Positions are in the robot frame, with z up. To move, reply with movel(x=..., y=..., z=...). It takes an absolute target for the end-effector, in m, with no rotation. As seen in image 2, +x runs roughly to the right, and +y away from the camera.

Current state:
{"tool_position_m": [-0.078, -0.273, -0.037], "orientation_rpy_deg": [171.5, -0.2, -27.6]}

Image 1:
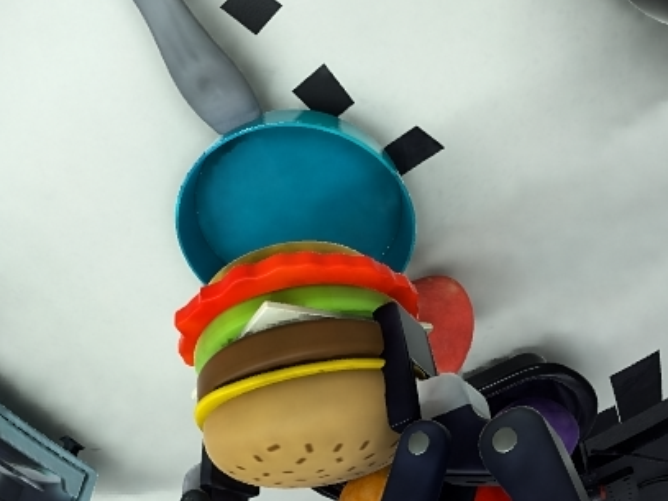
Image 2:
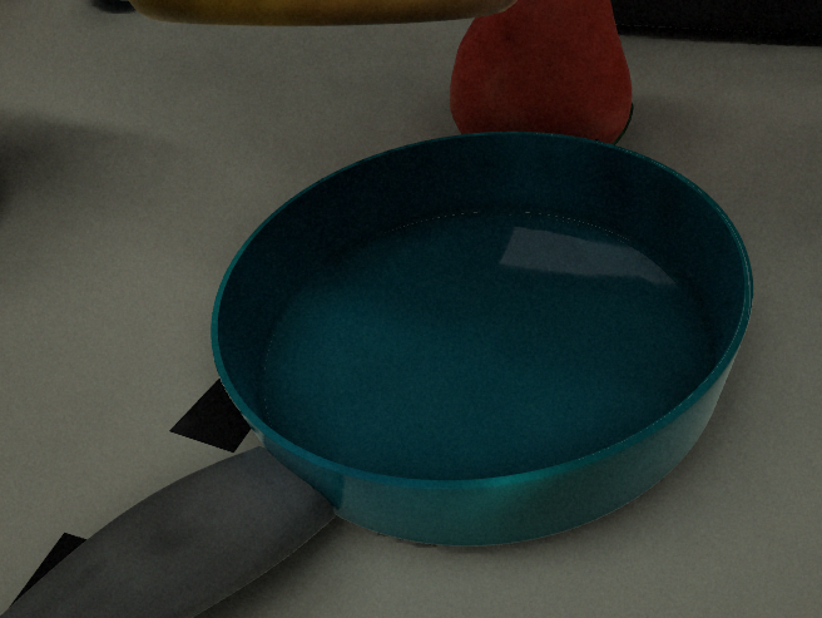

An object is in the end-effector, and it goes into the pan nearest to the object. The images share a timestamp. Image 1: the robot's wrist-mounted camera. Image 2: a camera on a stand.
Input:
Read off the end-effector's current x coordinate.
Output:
-0.078 m
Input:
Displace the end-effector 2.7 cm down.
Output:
movel(x=-0.078, y=-0.273, z=-0.064)
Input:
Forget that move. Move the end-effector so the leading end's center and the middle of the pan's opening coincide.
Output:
movel(x=-0.062, y=-0.271, z=-0.093)
